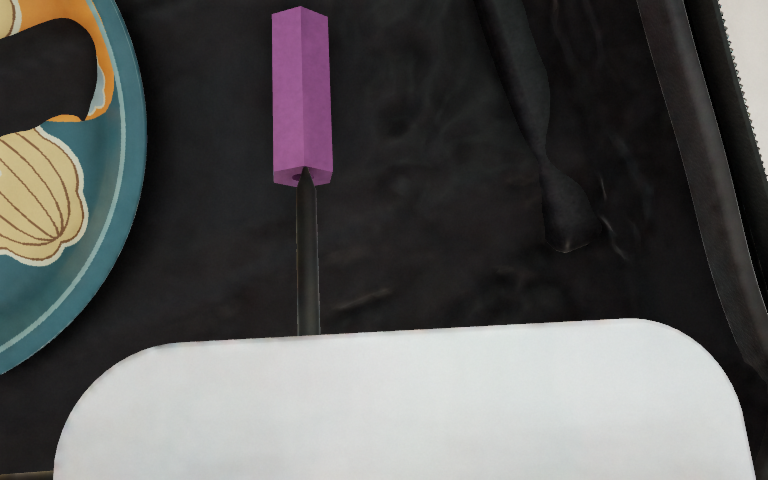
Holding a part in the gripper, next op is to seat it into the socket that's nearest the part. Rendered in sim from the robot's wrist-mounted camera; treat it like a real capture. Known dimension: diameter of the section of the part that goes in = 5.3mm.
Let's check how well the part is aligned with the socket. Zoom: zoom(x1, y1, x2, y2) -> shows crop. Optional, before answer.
zoom(220, 140, 360, 280)
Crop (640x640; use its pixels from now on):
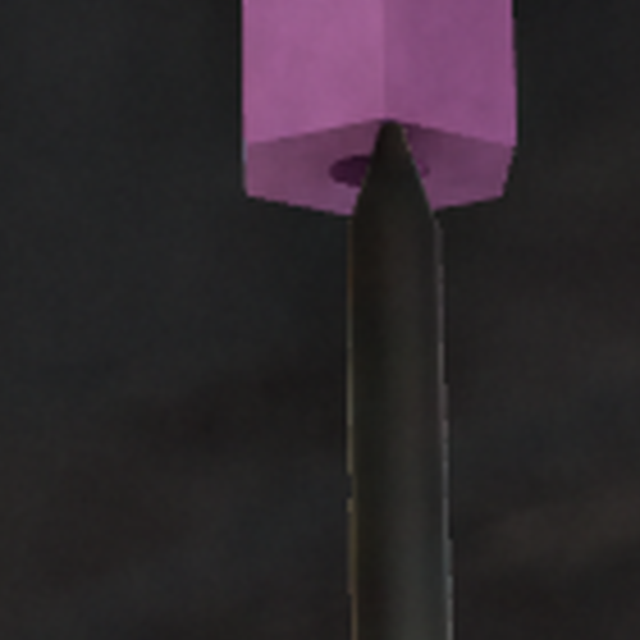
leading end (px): [390, 128]
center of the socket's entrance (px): [378, 171]
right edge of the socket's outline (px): [429, 170]
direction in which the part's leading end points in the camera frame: [-0.07, -0.91, 0.42]
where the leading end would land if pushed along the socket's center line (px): [390, 124]
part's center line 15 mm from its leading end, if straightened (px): [396, 375]
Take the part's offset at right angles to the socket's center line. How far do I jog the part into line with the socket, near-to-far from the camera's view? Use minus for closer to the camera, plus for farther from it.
+8.0 mm
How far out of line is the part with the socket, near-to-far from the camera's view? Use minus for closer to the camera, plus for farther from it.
-8.0 mm
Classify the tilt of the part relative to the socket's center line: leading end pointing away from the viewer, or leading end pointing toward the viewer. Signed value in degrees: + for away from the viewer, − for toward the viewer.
11
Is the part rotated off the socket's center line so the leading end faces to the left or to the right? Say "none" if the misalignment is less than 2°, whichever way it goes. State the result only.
none
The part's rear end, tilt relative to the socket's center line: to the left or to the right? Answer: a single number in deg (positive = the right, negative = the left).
0
